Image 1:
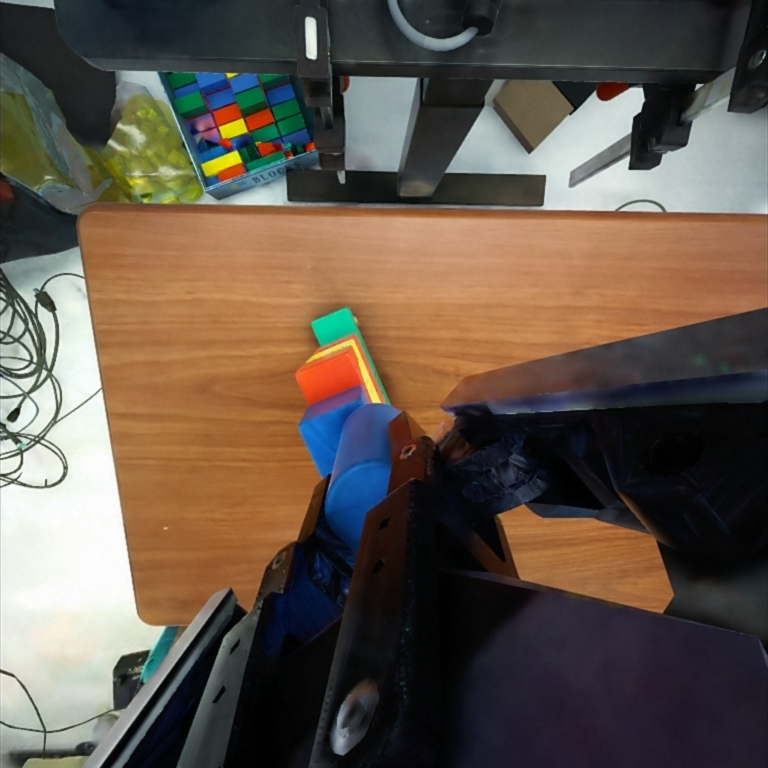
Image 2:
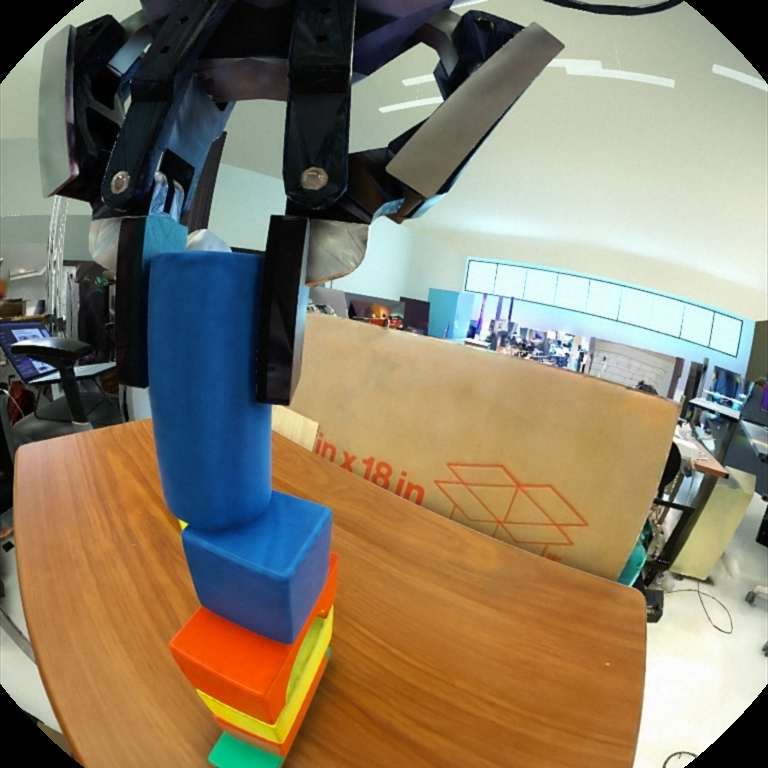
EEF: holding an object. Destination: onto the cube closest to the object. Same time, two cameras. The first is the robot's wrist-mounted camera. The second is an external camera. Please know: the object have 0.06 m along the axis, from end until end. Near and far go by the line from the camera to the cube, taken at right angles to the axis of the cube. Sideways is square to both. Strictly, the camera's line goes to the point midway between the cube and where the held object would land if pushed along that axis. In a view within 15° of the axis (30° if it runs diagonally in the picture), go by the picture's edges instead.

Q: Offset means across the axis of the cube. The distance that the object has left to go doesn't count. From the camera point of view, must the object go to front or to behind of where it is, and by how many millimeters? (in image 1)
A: To behind, 4 mm

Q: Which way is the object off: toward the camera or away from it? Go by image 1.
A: Toward the camera, 4 mm.

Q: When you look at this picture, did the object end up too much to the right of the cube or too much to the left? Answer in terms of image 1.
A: right

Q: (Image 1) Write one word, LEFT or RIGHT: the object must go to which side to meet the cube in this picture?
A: LEFT

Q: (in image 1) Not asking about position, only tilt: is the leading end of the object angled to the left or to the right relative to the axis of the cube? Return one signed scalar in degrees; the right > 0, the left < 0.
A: +1

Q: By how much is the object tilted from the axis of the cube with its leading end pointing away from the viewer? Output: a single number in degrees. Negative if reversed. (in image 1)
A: +1
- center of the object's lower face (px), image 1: (376, 436)
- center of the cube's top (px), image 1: (342, 443)
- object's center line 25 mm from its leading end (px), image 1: (376, 459)
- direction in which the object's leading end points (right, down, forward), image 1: [-0.02, -0.21, 0.98]
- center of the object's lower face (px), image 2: (217, 493)
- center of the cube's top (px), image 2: (258, 519)
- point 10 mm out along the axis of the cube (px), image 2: (256, 486)
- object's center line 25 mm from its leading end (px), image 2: (211, 408)
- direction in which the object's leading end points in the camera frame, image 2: [-0.14, 0.95, 0.28]
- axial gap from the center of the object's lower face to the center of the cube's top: 1 mm
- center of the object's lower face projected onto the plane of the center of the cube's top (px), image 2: (218, 495)
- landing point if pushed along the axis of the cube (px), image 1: (376, 436)

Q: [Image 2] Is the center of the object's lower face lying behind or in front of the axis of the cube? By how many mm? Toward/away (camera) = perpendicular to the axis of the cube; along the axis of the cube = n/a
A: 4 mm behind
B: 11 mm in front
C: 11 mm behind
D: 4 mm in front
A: C

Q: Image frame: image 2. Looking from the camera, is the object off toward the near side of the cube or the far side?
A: Far side
